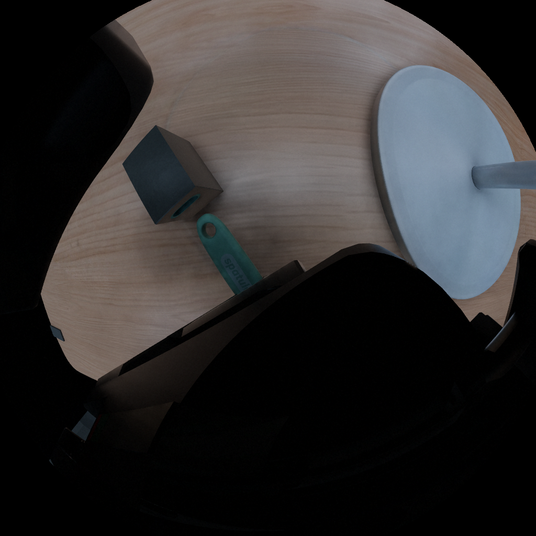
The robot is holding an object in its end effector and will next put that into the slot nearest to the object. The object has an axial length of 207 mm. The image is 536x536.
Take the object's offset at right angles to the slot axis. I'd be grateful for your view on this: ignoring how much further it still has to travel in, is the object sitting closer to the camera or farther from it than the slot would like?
closer
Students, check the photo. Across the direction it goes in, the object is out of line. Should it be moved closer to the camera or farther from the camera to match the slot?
Farther
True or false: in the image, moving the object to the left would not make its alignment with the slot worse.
True
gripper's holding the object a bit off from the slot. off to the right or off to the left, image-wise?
to the right
